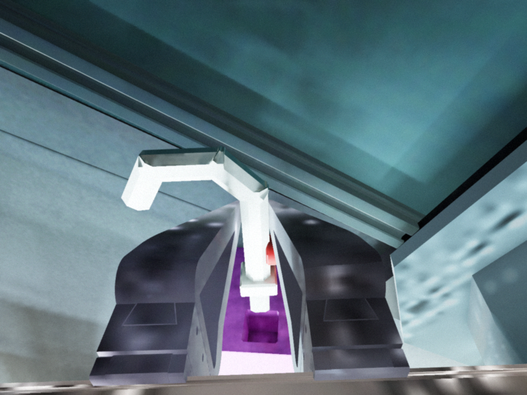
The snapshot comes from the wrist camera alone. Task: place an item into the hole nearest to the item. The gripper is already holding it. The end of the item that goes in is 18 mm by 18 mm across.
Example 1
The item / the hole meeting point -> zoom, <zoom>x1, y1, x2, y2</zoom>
<zoom>140, 225, 310, 395</zoom>
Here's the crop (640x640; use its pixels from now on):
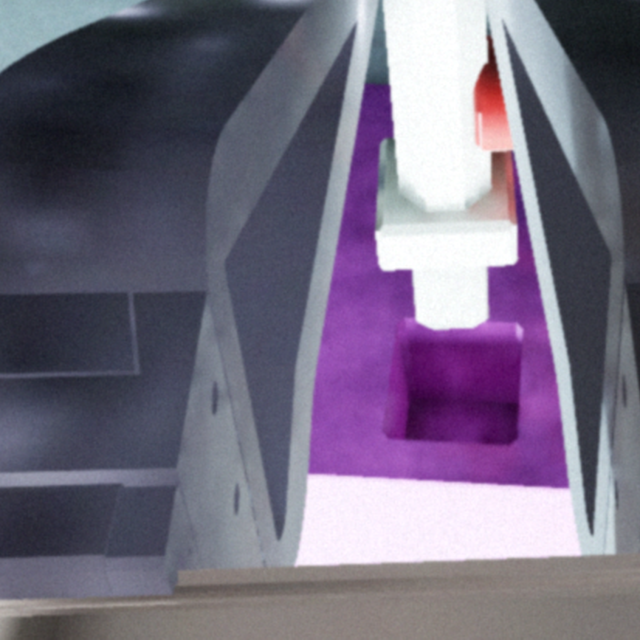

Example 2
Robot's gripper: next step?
Tilt the item's back end 7° closer to the camera, pivoting on its leading end. Twist it 6° clockwise, as seen from its back end. Move the item 1 mm left. Then slide it straight in.

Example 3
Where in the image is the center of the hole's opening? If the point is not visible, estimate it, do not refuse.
(454, 378)

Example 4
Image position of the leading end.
(453, 311)

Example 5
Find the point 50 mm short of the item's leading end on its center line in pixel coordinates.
(436, 32)

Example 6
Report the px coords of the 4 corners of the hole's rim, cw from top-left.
(397, 317), (523, 323), (517, 445), (380, 438)

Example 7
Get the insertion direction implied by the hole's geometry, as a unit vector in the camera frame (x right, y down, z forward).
[0.05, 0.79, 0.61]

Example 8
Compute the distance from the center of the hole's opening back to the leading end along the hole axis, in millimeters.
18 mm

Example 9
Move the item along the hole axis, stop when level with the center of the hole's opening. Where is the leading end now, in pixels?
(460, 380)

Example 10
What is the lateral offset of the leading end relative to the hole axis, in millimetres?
1 mm
